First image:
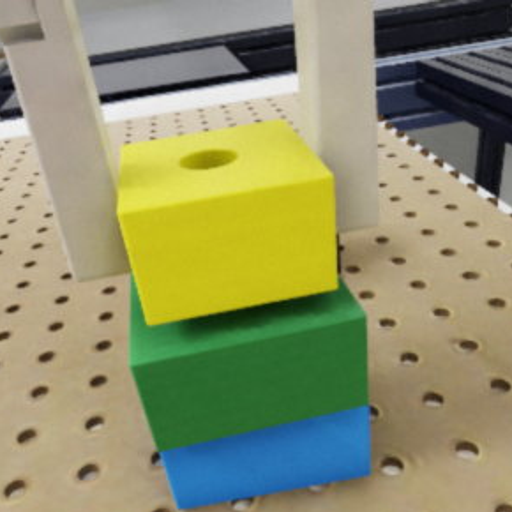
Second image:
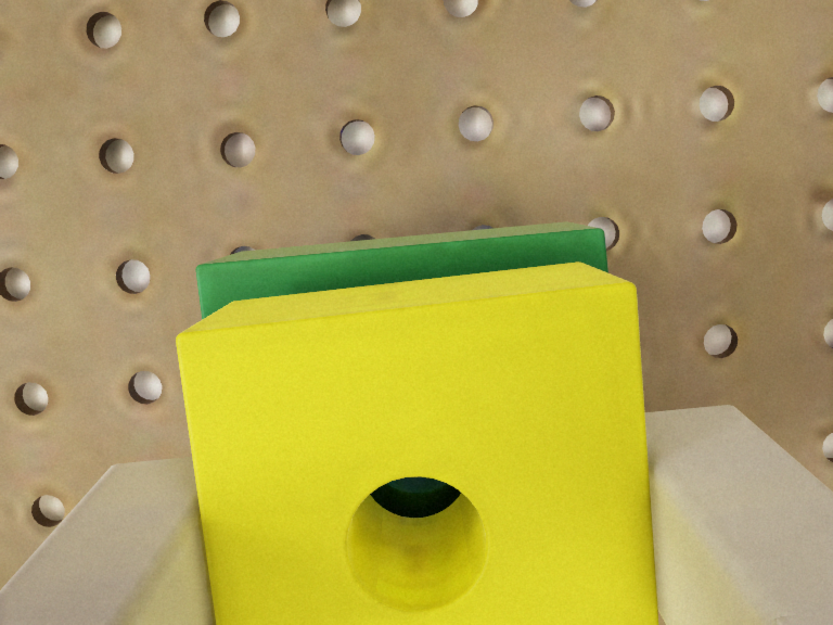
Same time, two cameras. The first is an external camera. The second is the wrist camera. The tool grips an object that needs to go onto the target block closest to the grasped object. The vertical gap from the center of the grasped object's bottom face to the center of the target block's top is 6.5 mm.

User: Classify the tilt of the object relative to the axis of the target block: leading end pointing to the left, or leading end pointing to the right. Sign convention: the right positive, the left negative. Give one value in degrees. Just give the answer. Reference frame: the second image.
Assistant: -1
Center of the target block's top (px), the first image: (232, 280)
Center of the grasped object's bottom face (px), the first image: (230, 260)
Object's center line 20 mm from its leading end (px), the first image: (220, 194)
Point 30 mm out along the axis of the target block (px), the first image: (215, 182)
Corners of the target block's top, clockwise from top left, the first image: (129, 253), (307, 219), (368, 316), (126, 366)
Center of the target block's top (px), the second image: (423, 451)
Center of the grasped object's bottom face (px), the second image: (426, 464)
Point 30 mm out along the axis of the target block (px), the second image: (424, 523)
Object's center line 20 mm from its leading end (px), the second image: (429, 513)
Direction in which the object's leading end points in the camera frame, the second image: [-0.01, -0.13, 0.99]
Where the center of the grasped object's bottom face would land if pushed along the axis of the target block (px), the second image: (425, 451)
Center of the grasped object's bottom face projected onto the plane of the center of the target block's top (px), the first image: (233, 280)
